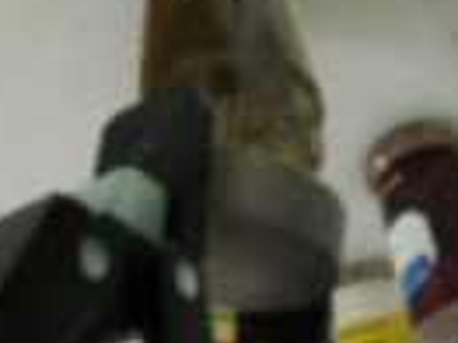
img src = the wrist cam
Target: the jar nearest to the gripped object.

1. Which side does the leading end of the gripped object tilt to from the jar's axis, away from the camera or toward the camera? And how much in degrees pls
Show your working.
If it were straight, the gripped object would be seen about 51° from end-on
It's seen about 60° from end-on
Its rear end leans 60 - 51 = 9° away from the camera, so its leading end points toward the camera
Answer: 9 degrees toward

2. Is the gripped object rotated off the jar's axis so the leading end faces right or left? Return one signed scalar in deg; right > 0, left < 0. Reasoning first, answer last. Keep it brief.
Leading end at [237, 210]
10 mm back along its center line: [228, 253]
If it were straight, that would be at [241, 249]
The difference has a component of 12.4 px left
At about 5.11 px/mm, that's 12.4 / 5.11 = 2.4 mm
Its rear end leans asin(2.4 / 10) = 14° that way, so its leading end points right
Answer: 14

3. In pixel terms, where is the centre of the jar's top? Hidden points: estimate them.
[234, 163]

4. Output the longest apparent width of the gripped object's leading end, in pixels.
221

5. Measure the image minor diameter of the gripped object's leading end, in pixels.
111

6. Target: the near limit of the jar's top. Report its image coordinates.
[228, 93]

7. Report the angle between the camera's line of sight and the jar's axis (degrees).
47

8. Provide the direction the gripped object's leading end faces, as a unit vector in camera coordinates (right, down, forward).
[0.23, -0.74, 0.63]

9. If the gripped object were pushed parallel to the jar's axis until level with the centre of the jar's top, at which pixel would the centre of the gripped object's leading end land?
[234, 170]
